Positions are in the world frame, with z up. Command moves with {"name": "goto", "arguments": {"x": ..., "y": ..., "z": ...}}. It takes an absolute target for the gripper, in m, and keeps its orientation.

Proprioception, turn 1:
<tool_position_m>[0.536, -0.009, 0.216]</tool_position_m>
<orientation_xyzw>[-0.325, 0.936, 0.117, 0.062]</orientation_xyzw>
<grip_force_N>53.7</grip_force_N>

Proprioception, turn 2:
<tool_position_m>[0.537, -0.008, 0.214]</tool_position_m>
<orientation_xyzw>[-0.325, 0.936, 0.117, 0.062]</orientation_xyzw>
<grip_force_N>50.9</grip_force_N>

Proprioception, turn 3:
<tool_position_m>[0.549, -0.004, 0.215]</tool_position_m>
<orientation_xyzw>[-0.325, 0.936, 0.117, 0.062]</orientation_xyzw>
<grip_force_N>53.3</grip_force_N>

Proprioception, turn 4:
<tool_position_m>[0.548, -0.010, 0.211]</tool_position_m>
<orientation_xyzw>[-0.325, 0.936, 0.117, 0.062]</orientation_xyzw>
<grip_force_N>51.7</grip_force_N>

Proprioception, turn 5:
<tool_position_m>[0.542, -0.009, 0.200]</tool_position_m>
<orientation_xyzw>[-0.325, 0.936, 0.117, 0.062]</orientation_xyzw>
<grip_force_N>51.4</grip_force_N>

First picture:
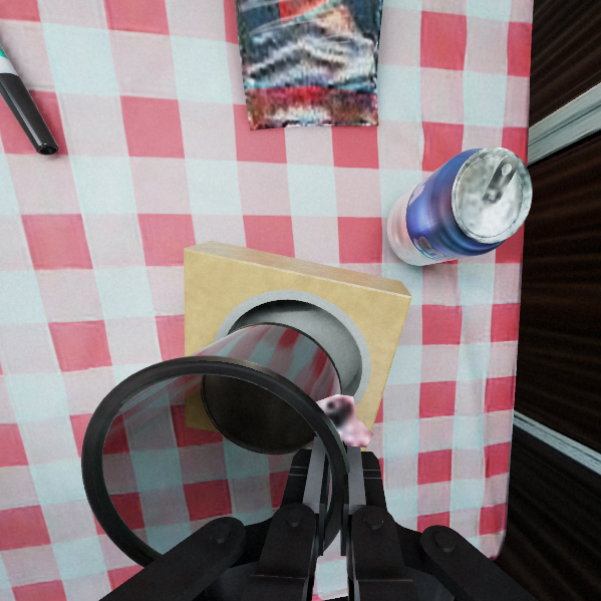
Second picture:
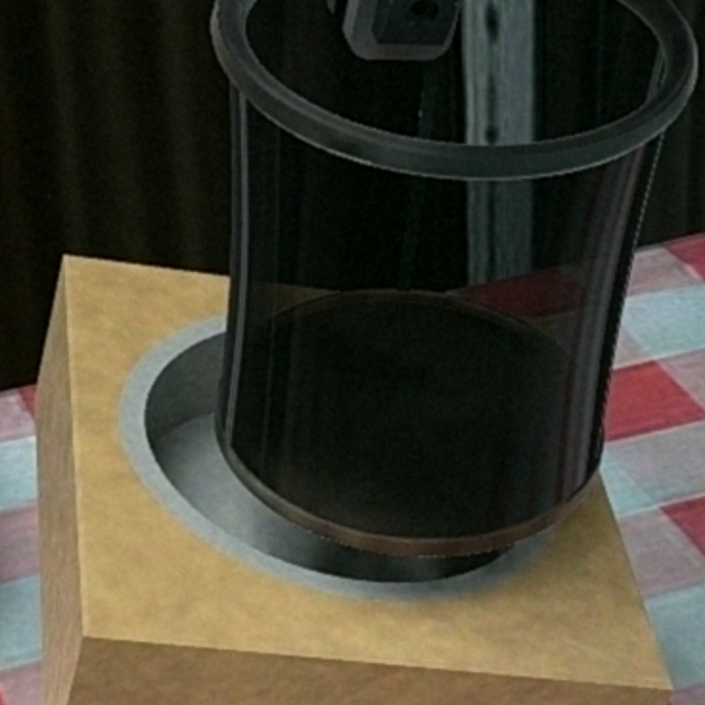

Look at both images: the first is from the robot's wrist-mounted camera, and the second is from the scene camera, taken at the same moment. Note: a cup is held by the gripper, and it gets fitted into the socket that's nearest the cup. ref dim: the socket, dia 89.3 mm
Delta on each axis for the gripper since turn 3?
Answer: [-0.007, -0.005, -0.015]
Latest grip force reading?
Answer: 51.4 N
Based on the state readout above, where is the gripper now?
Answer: [0.542, -0.009, 0.200]
